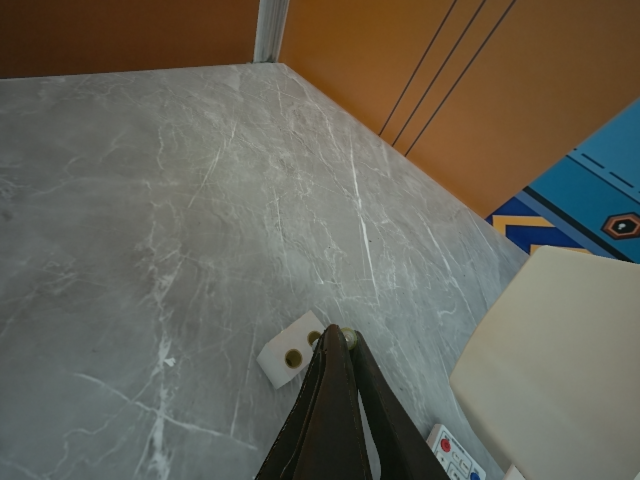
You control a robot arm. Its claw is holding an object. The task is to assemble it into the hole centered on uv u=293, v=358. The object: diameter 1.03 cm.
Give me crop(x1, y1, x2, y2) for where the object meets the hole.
crop(240, 290, 340, 390)
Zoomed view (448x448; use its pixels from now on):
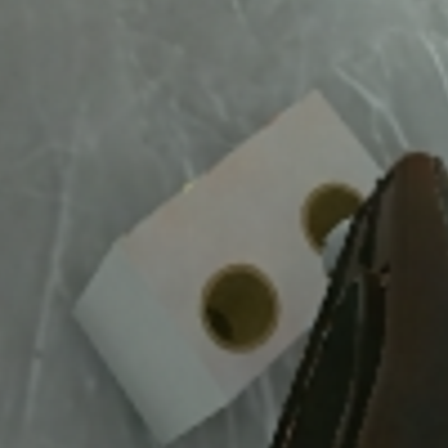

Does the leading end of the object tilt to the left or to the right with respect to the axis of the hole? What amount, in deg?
Unclear from this view: somewhere between 31° left and 17° right. I'd look again from closer, or from another side.

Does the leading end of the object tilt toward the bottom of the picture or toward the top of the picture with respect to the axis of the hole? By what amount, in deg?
Unclear from this view: somewhere between 30° up and 19° down. A closer look or another angle would help.

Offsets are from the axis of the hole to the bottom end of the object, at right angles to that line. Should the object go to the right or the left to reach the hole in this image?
The left

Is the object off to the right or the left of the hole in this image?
The right

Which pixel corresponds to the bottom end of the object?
[356, 259]

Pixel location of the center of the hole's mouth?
[240, 307]

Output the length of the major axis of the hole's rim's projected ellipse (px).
75 px

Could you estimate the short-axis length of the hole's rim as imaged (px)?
67 px

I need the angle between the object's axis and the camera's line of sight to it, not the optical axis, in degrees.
19°

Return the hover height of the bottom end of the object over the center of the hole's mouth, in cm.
3.3 cm

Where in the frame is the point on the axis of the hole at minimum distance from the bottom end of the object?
[300, 253]

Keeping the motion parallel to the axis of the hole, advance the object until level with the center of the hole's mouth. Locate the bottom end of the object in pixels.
[289, 312]
